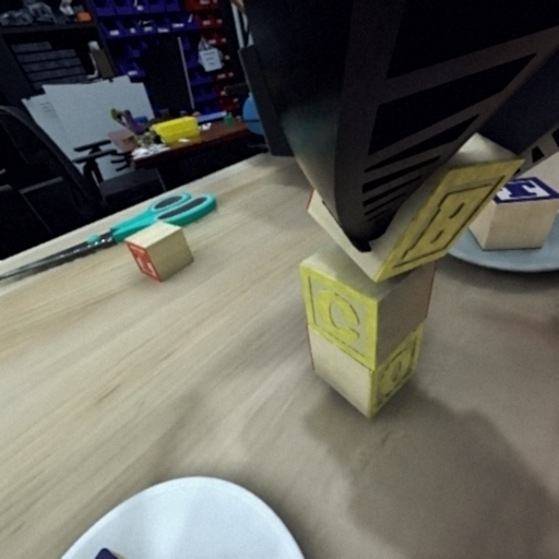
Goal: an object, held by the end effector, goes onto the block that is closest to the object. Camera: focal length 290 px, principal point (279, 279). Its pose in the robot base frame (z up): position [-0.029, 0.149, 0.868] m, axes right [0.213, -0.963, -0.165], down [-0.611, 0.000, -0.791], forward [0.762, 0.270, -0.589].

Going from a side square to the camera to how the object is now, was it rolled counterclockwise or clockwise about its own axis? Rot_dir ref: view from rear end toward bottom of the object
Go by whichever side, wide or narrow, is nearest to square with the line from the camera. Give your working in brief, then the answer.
Across its bottom, its midline runs from (342, 203) to (412, 268)
Square to the camera, that would run from (327, 210) to (424, 256)
So it's rolled about 30° clockwise
Answer: clockwise

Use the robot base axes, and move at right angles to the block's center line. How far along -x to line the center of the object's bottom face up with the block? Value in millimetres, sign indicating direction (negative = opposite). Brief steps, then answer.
Move right ≈ -2.0 mm, along [-0.04, -1.00, 0.00]
Move farther from the camera ≈ 0.2 mm, along [1.00, -0.04, 0.00]
x: -2.0 × -0.04 + 0.2 × 1.0 = 0.3 mm
Answer: -0.3

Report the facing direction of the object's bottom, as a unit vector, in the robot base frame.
[0.11, 0.38, -0.92]

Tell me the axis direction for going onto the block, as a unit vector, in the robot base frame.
[0.00, 0.00, -1.00]

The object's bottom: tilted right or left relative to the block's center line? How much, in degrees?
left, 23°

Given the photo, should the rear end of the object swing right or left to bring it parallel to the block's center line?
left

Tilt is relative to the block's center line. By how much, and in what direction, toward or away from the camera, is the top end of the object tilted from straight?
6° toward the camera

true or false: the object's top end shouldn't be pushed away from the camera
false

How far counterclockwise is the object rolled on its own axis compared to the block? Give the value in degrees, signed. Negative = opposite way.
-9
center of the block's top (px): (366, 256)
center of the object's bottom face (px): (374, 232)
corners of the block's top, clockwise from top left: (300, 262), (359, 225), (438, 249), (377, 300)
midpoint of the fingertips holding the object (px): (388, 194)
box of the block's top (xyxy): [300, 225, 438, 300]
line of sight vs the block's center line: 57°
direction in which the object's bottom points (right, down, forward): [-0.20, 0.66, 0.72]
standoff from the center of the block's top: 8.1 mm
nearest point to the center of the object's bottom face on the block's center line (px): (367, 232)
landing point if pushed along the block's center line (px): (373, 256)
